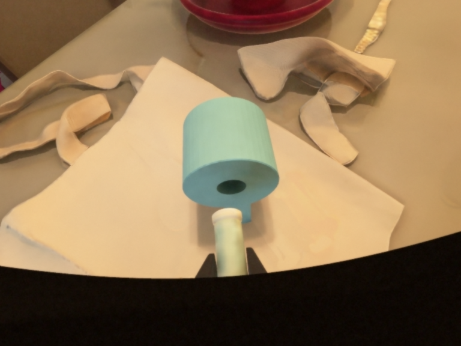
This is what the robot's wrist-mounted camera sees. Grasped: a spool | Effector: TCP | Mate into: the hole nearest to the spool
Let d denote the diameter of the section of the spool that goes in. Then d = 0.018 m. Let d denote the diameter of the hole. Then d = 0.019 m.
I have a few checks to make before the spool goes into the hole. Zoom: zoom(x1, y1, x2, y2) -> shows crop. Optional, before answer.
zoom(170, 150, 300, 280)
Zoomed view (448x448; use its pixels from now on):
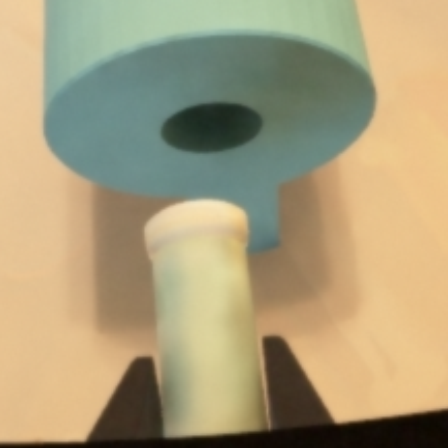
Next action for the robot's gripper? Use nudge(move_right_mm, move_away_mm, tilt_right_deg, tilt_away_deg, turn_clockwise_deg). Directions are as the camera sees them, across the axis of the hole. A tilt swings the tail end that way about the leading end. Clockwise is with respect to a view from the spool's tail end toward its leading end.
nudge(4.6, -2.0, 0, 1, 0)
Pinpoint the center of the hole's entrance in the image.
(211, 128)
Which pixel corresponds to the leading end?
(195, 219)
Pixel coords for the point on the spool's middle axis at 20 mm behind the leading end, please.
(206, 332)
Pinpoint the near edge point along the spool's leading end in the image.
(192, 197)
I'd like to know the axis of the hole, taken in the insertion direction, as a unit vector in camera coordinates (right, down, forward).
[-0.09, -0.84, 0.53]
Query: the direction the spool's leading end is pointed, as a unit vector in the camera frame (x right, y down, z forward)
[-0.10, -0.84, 0.54]
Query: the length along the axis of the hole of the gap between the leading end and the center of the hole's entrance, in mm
16.6
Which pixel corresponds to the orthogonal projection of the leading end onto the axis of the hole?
(220, 212)
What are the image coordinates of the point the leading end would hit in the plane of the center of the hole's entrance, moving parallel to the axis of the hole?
(187, 136)
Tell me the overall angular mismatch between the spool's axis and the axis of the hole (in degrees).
1
